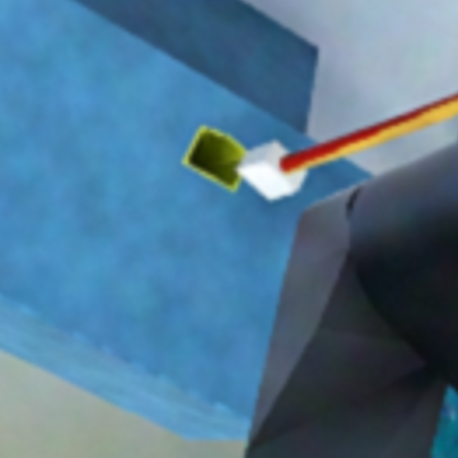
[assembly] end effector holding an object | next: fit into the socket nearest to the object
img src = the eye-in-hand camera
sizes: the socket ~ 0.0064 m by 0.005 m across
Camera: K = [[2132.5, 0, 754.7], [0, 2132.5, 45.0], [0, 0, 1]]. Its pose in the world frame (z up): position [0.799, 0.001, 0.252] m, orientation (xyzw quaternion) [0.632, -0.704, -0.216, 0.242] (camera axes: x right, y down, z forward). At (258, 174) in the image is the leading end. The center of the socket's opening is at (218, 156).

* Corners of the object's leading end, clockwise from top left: (249, 147), (281, 178), (267, 200), (234, 170)
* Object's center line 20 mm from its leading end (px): (368, 146)
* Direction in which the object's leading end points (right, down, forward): [-0.75, 0.19, 0.63]
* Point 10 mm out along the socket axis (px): (255, 147)
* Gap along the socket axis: 5.5 mm
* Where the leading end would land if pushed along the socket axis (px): (238, 178)

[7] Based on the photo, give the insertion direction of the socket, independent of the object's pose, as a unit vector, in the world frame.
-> [-0.54, 0.63, -0.56]

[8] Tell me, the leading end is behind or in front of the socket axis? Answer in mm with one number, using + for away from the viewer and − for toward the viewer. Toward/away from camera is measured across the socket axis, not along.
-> +1.7

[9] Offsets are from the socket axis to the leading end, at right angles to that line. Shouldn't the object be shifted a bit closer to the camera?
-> Yes

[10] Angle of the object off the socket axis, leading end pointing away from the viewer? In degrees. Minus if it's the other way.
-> -12

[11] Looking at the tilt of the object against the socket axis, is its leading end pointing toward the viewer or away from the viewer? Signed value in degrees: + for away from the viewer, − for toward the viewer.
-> -12

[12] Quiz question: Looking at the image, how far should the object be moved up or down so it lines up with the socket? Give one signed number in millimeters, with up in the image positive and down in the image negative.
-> +3.1 mm

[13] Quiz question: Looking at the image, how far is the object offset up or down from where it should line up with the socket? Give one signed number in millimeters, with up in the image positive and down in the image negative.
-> -3.1 mm

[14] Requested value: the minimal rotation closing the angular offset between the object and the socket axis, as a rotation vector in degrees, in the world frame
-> [-9, -2, 7]

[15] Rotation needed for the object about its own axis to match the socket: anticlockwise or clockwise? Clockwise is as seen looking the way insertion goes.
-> Anticlockwise

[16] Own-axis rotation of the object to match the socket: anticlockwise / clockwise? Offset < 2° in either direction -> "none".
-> Anticlockwise
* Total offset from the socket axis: 3.5 mm
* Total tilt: 12°
